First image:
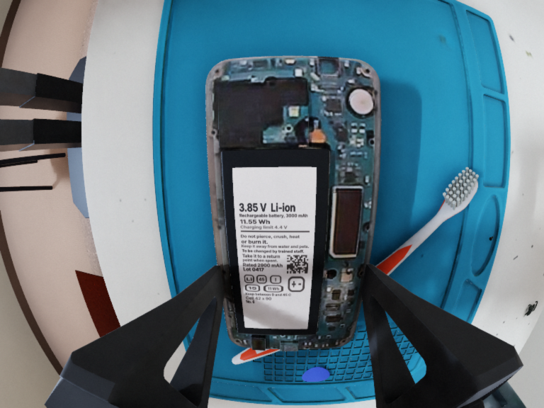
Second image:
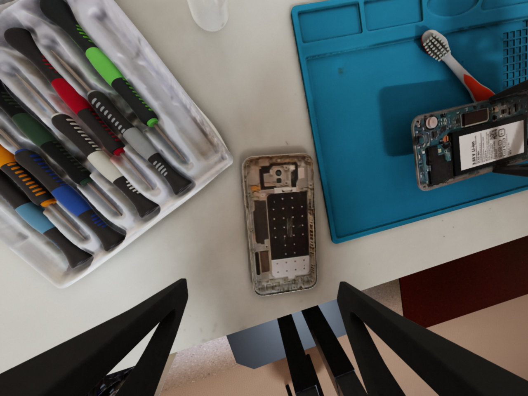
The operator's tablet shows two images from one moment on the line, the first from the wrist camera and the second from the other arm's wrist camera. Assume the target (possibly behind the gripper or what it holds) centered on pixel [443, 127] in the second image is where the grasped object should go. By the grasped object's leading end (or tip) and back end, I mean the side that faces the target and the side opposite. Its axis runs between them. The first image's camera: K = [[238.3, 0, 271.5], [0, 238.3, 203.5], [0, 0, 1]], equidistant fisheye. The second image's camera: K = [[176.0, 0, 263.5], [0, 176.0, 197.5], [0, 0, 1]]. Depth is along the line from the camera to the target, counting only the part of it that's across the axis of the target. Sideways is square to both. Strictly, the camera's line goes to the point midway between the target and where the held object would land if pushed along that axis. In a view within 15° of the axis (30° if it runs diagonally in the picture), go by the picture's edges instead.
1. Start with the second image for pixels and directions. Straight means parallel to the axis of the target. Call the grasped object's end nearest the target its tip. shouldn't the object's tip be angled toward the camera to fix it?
no

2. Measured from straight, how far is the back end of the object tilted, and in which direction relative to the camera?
3°, away from the camera

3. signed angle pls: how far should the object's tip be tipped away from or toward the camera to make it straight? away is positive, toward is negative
+3°

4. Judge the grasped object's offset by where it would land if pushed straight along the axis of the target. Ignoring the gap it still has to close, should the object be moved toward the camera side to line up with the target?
Yes

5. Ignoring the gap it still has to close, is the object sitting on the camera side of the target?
No

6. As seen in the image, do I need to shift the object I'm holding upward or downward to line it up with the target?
upward

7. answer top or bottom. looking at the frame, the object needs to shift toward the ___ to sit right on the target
top
